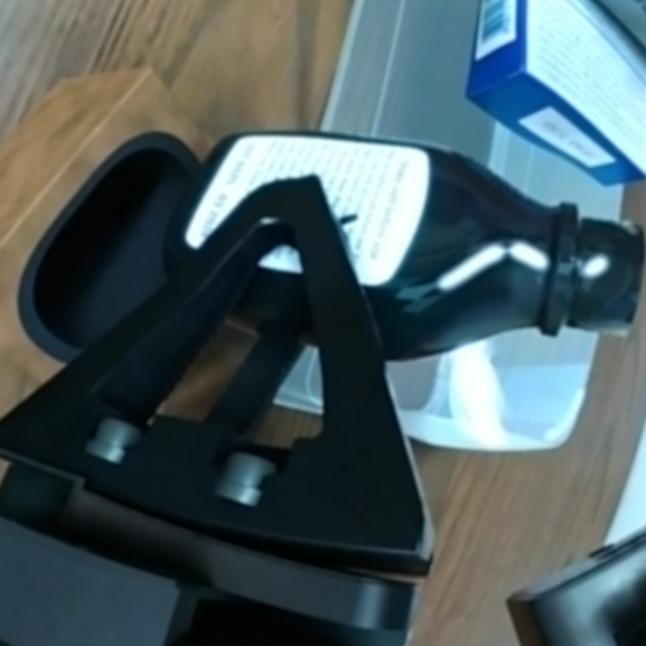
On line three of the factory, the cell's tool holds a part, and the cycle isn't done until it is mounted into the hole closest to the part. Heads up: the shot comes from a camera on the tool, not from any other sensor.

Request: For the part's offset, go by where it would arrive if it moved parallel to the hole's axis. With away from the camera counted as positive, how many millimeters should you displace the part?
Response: -19.3 mm

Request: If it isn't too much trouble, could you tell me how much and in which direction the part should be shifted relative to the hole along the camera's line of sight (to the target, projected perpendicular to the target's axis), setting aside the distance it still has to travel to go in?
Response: 19.3 mm toward the camera

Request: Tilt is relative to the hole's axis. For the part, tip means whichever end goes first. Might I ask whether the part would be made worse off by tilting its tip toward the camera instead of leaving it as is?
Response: Yes

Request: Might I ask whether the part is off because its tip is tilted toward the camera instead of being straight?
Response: Yes

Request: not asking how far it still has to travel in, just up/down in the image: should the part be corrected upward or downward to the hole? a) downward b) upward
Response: a

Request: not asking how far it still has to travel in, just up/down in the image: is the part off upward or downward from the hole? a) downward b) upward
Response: b

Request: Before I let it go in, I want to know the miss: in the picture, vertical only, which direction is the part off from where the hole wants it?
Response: Up
